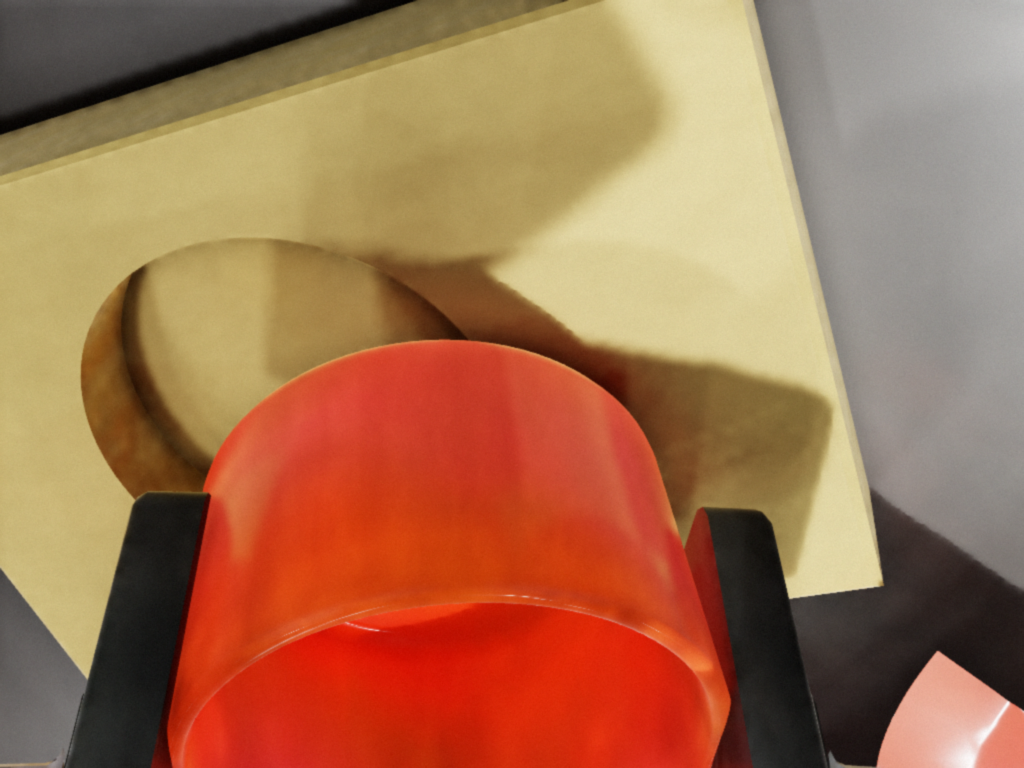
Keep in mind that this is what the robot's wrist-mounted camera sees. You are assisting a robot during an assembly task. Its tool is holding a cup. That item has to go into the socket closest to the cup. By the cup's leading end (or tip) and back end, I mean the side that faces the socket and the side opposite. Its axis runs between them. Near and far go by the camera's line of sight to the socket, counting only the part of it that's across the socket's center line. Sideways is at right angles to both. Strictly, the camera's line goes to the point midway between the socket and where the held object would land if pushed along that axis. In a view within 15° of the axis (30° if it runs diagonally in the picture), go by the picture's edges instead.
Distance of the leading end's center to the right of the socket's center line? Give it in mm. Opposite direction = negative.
17.8
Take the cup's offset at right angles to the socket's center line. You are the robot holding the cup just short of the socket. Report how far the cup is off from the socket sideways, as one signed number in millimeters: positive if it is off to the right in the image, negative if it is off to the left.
+17.8 mm
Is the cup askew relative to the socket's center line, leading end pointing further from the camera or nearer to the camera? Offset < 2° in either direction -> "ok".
ok
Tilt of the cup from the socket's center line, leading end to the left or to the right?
left
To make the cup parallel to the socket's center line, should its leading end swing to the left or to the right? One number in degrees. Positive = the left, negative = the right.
-16
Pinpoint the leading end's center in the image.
(433, 498)
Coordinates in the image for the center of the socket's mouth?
(294, 433)
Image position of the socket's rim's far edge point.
(248, 573)
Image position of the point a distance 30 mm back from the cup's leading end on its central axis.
(450, 731)
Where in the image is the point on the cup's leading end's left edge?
(214, 461)
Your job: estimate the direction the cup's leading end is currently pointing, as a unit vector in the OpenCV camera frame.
[-0.10, -0.66, 0.74]
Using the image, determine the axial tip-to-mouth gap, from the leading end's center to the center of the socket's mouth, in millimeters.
6.6 mm
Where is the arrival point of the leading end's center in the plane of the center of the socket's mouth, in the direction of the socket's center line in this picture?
(444, 462)
